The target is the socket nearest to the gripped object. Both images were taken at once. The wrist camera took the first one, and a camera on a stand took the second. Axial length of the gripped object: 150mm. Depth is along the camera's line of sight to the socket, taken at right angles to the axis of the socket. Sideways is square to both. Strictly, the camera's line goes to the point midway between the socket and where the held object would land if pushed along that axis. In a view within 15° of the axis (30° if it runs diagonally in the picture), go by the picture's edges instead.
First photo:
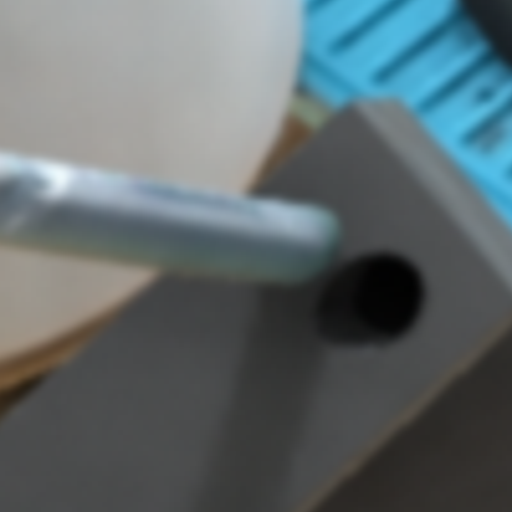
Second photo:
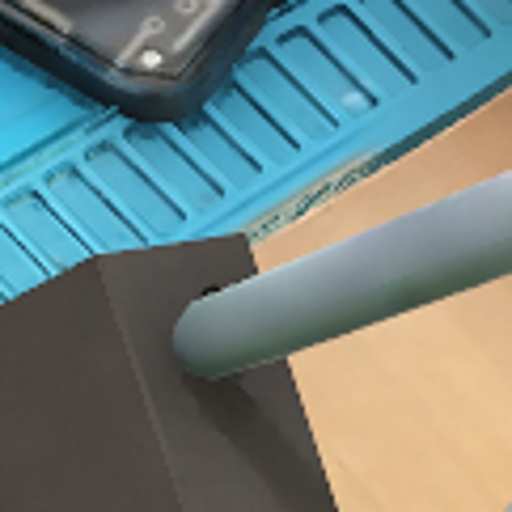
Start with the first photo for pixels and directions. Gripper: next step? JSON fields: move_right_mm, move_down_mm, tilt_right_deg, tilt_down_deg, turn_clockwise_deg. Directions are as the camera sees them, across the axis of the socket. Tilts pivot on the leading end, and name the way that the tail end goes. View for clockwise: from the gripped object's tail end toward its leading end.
{"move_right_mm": 3.8, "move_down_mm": 3.6, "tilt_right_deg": 9, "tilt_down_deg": 6, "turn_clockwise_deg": 0}
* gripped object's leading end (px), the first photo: x=311, y=247
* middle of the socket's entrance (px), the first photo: x=369, y=303
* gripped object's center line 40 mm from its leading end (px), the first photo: x=90, y=209
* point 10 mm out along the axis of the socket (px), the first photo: x=344, y=312
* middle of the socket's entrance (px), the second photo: x=224, y=333
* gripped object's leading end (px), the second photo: x=188, y=347
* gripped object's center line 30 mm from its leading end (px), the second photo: x=437, y=243
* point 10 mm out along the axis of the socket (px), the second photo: x=312, y=293
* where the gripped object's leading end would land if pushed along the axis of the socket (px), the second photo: x=184, y=348
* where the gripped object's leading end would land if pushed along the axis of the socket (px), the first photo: x=312, y=247
